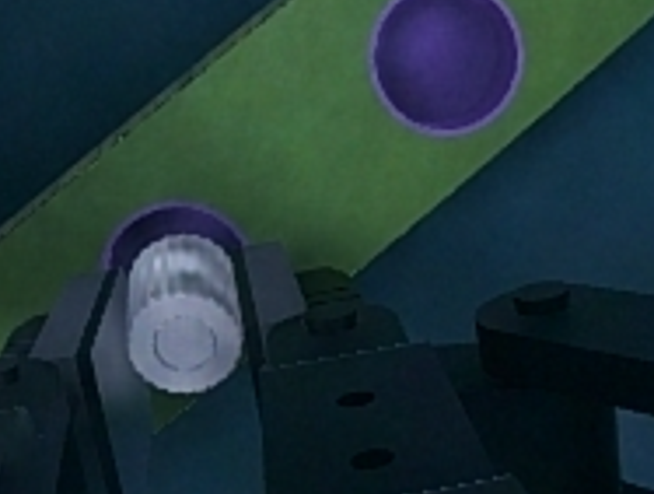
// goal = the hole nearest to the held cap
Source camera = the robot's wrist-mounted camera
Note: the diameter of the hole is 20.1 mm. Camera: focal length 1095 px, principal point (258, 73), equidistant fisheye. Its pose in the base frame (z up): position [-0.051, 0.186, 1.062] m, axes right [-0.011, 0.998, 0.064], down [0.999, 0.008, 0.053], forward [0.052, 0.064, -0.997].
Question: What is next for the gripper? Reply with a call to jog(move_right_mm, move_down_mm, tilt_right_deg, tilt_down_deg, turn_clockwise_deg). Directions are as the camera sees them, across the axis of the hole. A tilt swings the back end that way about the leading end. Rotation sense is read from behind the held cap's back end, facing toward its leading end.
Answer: jog(-0.8, -0.3, 0, -10, 0)
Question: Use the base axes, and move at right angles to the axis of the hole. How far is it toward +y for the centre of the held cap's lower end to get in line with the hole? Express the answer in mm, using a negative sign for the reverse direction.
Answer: -0.8
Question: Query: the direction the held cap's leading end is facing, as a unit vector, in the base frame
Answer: [-0.17, 0.00, -0.98]
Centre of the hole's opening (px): (178, 279)
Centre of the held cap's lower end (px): (184, 284)
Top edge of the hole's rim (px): (177, 206)
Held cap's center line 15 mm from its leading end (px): (184, 334)
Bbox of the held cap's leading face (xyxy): [128, 232, 240, 334]
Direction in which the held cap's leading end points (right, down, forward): [-0.06, -0.22, 0.97]
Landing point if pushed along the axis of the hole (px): (184, 281)
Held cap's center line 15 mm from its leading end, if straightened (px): (183, 314)
